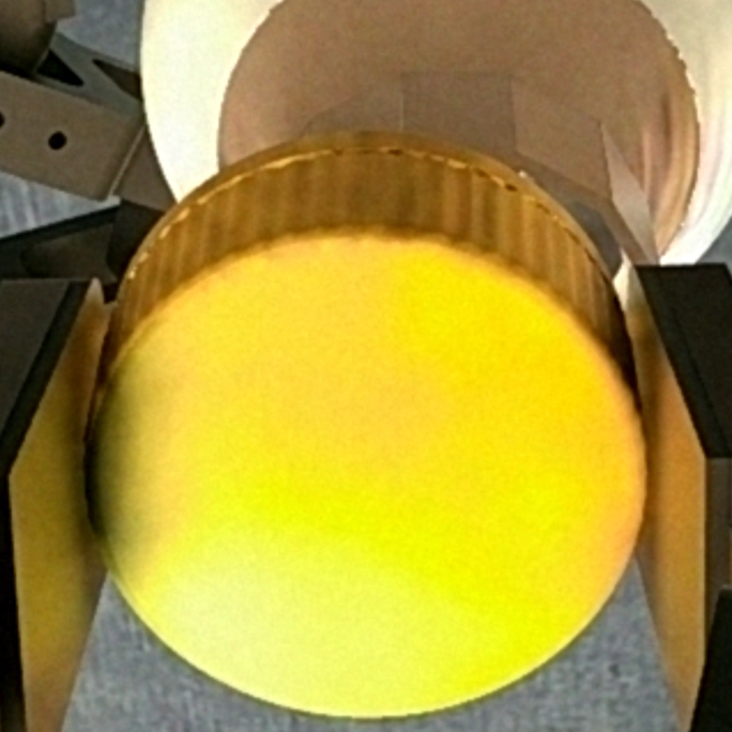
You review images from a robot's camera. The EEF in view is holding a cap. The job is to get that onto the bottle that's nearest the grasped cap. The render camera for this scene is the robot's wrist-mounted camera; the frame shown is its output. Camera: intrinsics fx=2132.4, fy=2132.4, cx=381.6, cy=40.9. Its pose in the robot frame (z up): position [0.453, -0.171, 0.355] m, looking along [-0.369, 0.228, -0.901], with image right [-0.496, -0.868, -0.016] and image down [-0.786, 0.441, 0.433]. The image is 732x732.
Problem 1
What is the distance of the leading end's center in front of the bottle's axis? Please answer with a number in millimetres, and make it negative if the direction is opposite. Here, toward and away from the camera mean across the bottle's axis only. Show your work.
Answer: Leading end at (368, 368), bottle at (456, 330)
Gap along the axis ≈ 9.9 mm
Pushed straight on, it lands at (371, 297)
Its miss has a component of 32.7 px toward the viewer
Scale that way ≈ 10.64 px/mm
Offset = 32.7 / 10.64 = 3.1 mm
=> +3.1
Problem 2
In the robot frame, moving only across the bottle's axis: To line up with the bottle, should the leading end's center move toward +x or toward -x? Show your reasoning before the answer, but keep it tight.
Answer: Move to the right ≈ 6.8 mm, along [-0.49, -0.87, 0.00]
Move away from the viewer ≈ 3.1 mm, along [-0.87, 0.49, 0.00]
x: 6.8 × -0.49 + 3.1 × -0.87 = -6.0 mm
=> -x
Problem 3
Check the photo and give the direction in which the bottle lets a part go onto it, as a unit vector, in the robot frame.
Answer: [0.00, 0.00, -1.00]
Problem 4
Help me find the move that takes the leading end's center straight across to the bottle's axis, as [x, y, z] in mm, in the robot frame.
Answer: [-6.0, -4.4, 0.0]
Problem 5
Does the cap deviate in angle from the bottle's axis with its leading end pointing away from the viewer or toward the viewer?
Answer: Away
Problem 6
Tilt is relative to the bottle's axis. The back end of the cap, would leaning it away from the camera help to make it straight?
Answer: Yes
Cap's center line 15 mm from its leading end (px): (365, 476)
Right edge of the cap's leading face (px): (629, 369)
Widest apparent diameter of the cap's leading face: 522 px
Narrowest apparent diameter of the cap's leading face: 460 px
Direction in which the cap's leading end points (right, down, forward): [0.01, -0.35, 0.94]
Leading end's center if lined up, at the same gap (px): (457, 403)
